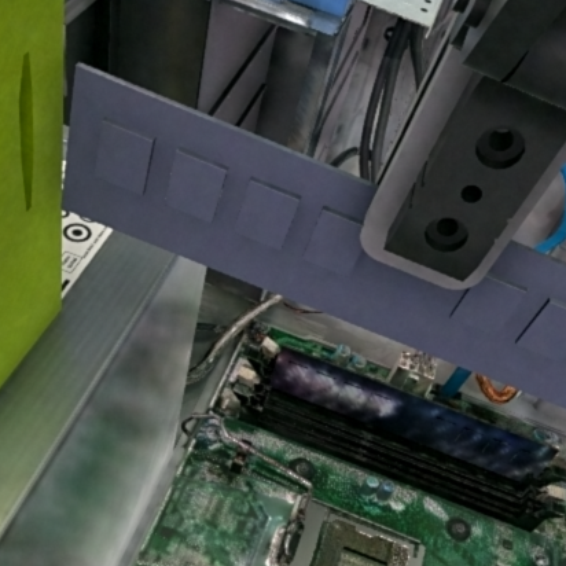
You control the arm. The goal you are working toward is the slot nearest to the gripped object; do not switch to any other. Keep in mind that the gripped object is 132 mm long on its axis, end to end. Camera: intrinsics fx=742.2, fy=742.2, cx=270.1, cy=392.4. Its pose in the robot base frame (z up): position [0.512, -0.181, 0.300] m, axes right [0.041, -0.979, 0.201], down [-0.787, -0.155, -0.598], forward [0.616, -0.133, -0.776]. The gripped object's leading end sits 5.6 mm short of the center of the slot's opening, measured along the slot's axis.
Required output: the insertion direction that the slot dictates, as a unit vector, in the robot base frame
[0.27, 0.96, 0.00]
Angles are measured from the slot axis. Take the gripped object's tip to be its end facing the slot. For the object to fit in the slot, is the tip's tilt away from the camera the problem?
No
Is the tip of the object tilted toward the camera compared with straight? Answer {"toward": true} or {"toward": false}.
{"toward": true}
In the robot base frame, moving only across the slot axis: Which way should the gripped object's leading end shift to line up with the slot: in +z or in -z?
+z
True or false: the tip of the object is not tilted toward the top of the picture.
False
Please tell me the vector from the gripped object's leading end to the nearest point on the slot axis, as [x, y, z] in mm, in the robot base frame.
[-4.4, 1.2, 0.9]
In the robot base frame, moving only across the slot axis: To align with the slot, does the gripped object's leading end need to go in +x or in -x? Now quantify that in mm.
-x, 4.4 mm
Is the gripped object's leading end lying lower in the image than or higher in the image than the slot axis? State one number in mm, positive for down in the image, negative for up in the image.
-2.2
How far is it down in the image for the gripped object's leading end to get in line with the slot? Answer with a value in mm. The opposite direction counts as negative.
+2.2
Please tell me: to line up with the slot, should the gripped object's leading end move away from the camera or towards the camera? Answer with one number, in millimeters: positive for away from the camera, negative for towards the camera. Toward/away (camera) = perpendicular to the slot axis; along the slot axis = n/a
-4.1
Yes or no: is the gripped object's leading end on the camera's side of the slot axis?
no
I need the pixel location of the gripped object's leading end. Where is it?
(69, 140)
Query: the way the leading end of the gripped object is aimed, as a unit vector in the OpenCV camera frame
[-0.93, -0.36, -0.06]
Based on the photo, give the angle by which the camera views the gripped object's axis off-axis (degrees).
73.3°
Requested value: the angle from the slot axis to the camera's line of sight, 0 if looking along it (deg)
65.2°
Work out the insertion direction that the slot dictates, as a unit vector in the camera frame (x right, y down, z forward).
[-0.93, -0.36, 0.03]
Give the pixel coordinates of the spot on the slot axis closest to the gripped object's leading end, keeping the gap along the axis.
(56, 149)
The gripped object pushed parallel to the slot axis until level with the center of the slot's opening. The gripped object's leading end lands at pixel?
(40, 130)
